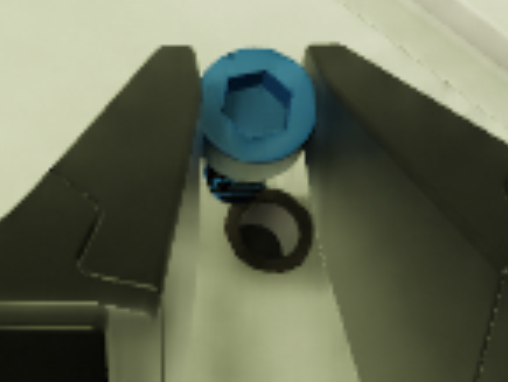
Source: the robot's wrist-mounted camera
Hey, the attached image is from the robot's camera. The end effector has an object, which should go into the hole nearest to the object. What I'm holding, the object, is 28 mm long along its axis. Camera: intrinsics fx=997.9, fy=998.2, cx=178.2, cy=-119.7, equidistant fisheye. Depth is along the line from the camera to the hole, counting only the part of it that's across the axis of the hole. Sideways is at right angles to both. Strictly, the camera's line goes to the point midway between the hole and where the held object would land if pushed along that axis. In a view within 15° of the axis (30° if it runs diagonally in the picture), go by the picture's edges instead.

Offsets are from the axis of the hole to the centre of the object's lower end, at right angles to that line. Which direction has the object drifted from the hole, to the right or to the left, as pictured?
It has drifted to the left.

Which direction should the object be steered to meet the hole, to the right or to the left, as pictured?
It should be steered to the right.

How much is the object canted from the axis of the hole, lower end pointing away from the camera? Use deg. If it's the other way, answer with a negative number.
+10

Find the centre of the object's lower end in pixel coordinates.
(235, 173)

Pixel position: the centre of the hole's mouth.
(269, 229)

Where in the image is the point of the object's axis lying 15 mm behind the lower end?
(245, 140)

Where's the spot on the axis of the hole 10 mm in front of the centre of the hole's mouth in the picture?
(287, 204)

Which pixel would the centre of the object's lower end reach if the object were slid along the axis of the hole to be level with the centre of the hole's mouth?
(216, 206)

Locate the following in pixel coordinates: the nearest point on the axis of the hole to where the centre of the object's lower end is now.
(292, 198)

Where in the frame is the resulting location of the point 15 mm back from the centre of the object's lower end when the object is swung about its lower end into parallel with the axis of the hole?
(262, 124)
